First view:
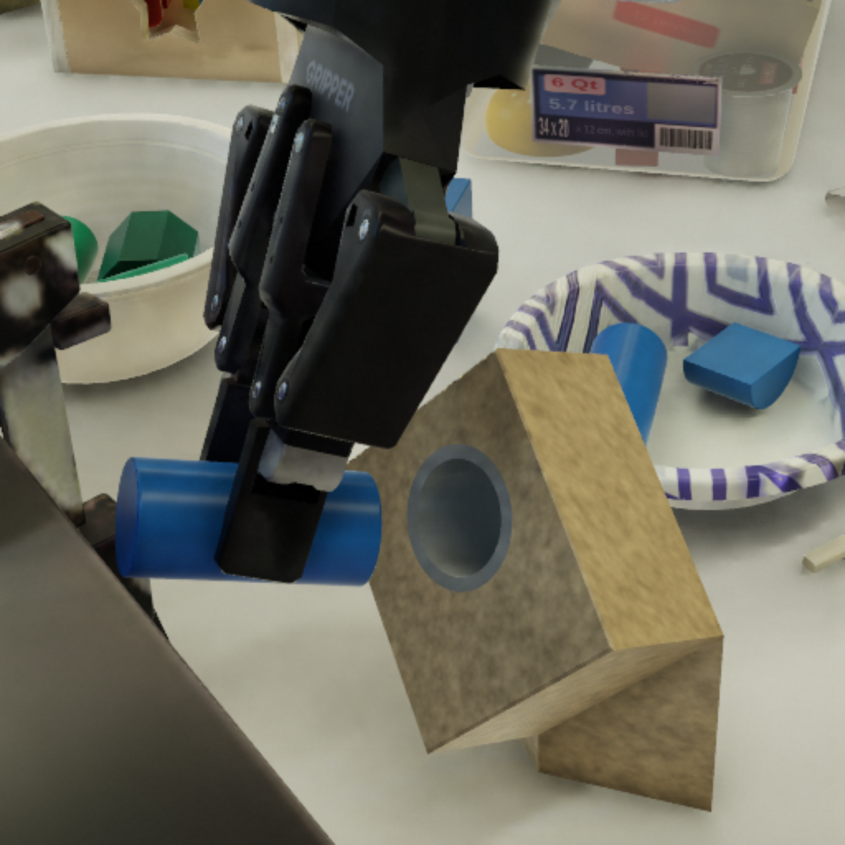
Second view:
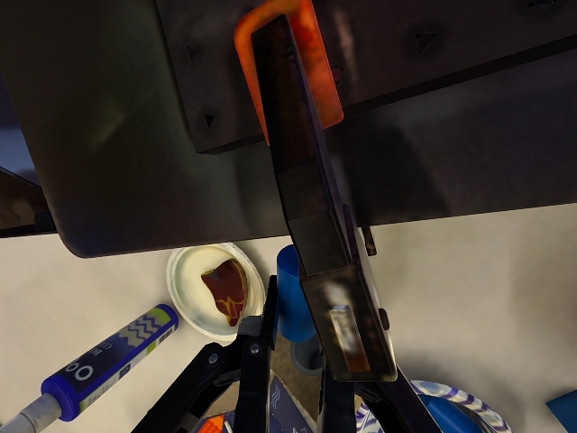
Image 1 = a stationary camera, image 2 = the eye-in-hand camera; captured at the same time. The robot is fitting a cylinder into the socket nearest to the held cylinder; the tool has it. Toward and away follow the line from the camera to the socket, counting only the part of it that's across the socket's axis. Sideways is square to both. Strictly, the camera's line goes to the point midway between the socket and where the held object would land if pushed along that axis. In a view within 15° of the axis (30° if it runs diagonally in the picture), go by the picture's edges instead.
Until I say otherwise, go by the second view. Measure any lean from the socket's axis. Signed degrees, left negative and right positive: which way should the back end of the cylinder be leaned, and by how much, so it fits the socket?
-22°
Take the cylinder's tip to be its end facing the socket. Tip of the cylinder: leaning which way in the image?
Left
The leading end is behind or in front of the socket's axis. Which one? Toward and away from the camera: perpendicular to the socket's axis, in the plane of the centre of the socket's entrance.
behind
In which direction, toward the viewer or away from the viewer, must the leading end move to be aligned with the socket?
toward
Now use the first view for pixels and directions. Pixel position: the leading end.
(363, 529)
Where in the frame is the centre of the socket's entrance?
(457, 517)
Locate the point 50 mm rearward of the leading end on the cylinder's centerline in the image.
(167, 519)
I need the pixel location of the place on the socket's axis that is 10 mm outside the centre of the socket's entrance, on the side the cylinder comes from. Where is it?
(431, 518)
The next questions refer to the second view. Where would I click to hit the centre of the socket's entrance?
(312, 346)
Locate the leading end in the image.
(297, 322)
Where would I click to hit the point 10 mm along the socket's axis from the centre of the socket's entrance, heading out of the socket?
(308, 340)
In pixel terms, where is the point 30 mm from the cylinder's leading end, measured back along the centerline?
(299, 293)
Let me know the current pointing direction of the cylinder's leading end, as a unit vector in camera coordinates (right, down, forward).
[-0.02, 0.86, 0.52]
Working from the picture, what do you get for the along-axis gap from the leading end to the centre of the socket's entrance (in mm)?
33 mm
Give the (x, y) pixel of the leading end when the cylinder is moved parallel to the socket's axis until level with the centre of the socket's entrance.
(312, 343)
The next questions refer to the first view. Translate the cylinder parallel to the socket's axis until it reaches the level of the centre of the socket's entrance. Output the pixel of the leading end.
(456, 525)
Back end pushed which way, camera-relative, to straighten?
Toward the camera.
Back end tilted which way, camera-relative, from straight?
Away from the camera.
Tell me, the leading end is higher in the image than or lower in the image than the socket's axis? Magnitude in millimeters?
lower, 2 mm
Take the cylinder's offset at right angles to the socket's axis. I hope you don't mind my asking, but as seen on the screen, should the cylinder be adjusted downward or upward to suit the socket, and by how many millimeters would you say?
Upward, 2 mm
